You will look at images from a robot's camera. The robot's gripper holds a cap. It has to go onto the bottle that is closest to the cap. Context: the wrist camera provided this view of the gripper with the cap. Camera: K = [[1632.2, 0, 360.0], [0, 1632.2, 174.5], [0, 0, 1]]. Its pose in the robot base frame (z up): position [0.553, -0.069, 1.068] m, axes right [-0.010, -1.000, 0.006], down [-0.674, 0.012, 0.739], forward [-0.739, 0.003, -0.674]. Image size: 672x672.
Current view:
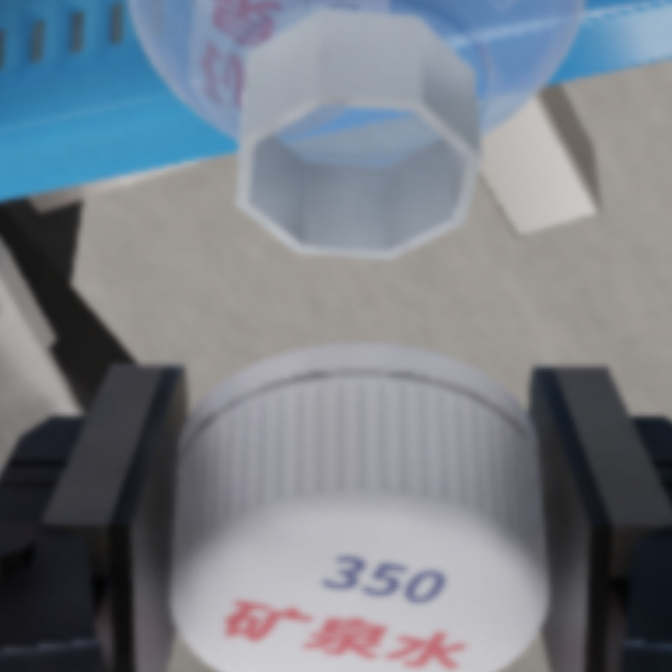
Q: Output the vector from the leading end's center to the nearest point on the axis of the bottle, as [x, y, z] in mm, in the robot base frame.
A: [-2.3, -0.1, 0.0]
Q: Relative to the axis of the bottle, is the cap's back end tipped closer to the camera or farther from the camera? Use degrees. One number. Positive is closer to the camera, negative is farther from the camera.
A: 3
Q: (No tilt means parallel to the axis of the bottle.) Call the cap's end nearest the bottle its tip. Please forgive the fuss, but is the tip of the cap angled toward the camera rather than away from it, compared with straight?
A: No
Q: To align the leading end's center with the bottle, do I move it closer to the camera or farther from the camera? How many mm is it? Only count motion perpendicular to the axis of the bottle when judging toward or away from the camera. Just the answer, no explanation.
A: farther, 2.3 mm
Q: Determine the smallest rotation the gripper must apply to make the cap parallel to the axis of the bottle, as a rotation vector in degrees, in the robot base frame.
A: [0, -3, 0]
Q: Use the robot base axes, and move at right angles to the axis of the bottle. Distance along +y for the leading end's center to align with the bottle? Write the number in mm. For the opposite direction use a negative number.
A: -0.1
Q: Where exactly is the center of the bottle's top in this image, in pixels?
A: (357, 182)
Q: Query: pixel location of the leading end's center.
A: (358, 455)
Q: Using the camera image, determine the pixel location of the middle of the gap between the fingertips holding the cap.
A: (358, 487)
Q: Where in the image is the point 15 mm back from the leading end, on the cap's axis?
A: (359, 599)
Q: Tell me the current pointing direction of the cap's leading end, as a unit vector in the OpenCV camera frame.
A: [-0.01, -0.70, 0.72]
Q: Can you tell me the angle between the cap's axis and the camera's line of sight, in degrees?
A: 54°
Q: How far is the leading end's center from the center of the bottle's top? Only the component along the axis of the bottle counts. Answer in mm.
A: 36.0 mm
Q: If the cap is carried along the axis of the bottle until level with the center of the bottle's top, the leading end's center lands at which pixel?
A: (356, 167)
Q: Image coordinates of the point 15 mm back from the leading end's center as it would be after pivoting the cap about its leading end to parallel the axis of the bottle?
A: (359, 604)
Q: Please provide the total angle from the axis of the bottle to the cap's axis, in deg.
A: 3°
